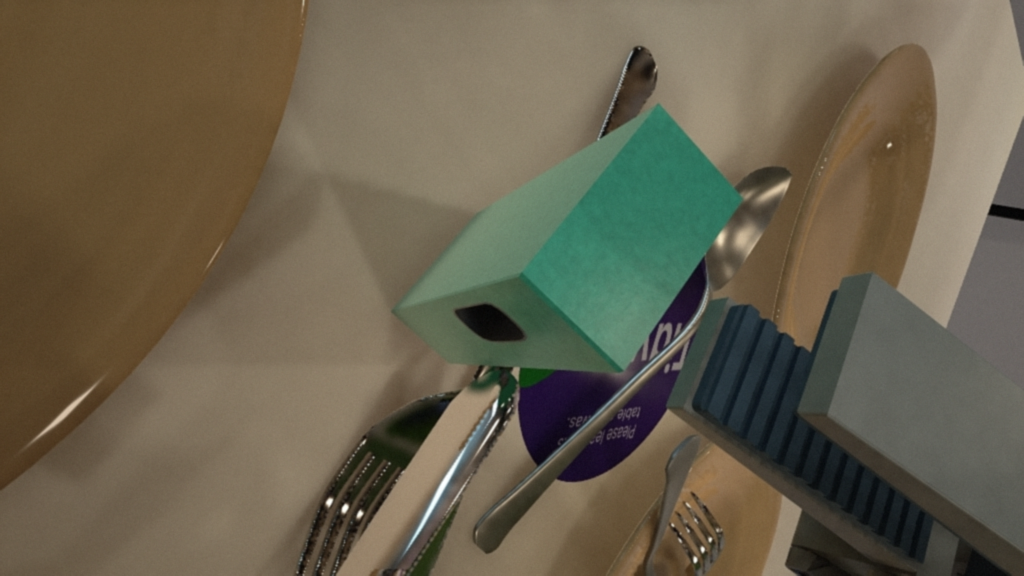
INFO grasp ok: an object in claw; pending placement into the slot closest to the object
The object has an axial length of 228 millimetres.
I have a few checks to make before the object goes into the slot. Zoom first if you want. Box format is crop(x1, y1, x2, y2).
crop(380, 250, 680, 550)
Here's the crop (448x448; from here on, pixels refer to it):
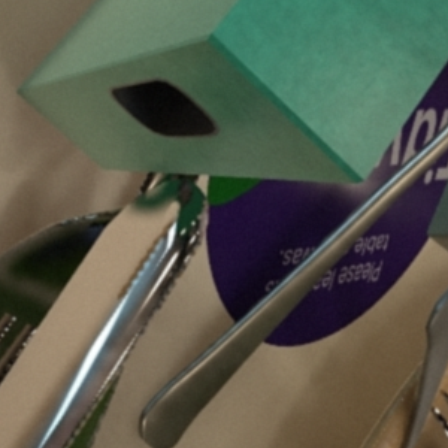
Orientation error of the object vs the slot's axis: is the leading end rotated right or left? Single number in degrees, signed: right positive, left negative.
-3
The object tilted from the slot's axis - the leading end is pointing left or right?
left
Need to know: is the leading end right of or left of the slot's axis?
right
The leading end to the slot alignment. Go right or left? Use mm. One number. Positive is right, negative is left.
-7.8
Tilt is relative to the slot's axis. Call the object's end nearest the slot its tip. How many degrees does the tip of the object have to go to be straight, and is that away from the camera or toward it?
8°, toward the camera
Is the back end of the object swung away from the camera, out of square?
No
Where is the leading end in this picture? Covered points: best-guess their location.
(183, 188)
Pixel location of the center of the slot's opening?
(161, 110)
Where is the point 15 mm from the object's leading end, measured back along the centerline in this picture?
(112, 294)
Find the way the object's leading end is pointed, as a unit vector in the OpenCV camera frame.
[0.52, -0.72, 0.45]
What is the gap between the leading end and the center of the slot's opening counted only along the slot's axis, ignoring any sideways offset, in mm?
5.9
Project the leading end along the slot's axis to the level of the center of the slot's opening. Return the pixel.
(212, 149)
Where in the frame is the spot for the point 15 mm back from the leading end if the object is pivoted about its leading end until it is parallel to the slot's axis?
(103, 291)
